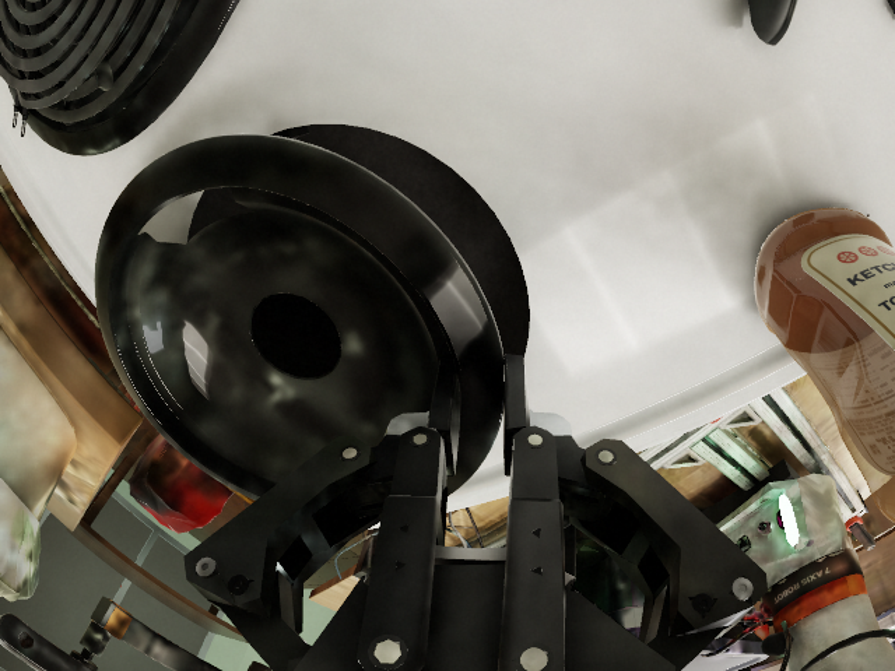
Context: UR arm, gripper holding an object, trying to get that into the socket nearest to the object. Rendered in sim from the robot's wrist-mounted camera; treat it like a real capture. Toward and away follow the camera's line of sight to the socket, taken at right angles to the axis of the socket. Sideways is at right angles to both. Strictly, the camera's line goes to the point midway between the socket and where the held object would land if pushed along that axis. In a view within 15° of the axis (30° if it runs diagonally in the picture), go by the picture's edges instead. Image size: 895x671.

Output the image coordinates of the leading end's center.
(295, 336)
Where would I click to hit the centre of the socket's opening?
(336, 317)
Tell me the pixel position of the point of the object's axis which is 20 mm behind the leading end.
(277, 361)
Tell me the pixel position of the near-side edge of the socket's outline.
(459, 173)
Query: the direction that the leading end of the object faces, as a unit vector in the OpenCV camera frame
[0.10, -0.53, 0.84]
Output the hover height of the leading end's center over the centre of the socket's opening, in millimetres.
11 mm
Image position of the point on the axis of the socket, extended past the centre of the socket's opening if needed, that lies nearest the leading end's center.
(327, 330)
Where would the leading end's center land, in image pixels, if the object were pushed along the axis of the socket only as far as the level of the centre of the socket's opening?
(305, 323)
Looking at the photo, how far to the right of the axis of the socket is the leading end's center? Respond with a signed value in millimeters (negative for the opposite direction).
-10
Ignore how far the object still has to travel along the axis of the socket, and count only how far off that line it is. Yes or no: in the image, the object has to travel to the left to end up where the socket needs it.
No
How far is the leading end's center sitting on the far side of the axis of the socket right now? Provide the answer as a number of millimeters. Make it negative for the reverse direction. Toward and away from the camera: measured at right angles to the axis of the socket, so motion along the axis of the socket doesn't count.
+16
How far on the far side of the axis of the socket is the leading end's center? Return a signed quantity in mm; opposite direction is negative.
+16
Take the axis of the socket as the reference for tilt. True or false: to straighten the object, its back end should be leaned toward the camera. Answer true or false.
false
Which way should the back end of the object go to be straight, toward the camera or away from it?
Away from the camera, by 4°.
